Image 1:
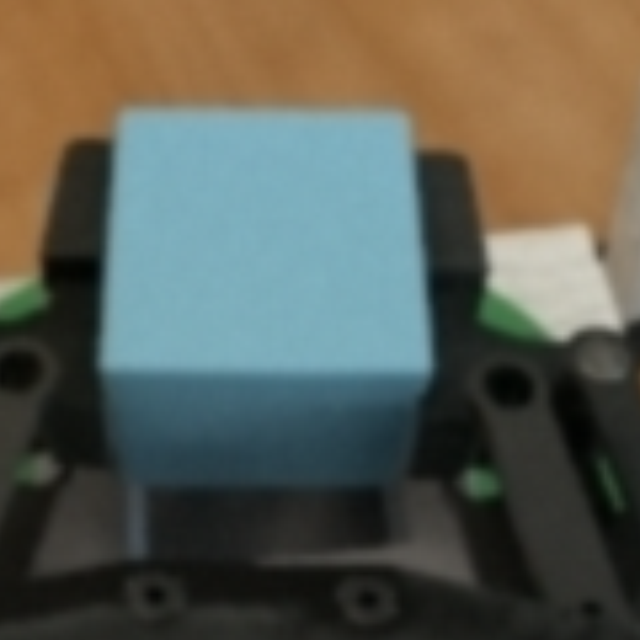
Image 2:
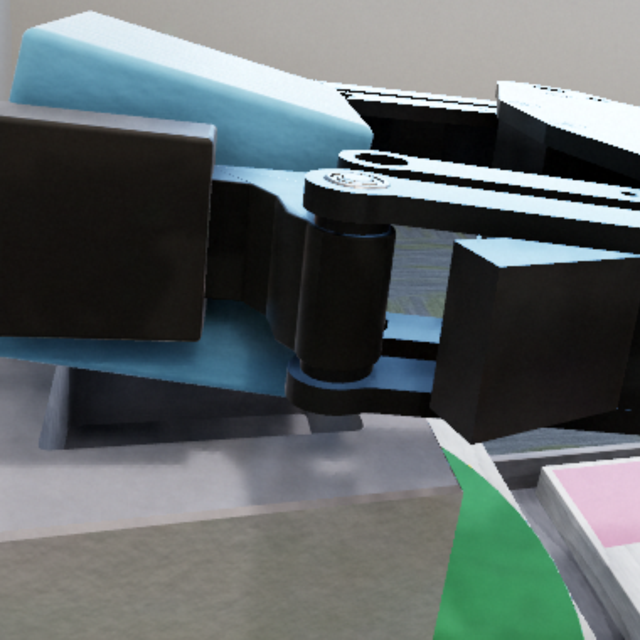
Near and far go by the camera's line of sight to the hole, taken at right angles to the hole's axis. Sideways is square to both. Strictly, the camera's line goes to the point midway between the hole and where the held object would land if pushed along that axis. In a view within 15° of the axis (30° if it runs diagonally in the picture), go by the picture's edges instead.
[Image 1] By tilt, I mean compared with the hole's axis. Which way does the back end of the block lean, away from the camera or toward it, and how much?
Toward the camera, 9.7 degrees.
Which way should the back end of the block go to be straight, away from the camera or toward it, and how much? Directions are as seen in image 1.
Away from the camera, 9.7 degrees.
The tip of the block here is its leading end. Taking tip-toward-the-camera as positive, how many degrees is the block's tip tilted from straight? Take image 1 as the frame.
-9.7 degrees
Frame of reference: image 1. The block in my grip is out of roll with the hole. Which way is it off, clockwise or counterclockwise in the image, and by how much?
Clockwise, by 4.3°.
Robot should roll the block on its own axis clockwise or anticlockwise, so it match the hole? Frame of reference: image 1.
anticlockwise
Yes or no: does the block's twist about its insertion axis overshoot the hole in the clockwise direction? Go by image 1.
Yes
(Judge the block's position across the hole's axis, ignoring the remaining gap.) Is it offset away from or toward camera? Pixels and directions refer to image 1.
Away
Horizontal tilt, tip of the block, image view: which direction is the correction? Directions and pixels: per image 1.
Right
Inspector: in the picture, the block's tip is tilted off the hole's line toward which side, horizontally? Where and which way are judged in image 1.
Left
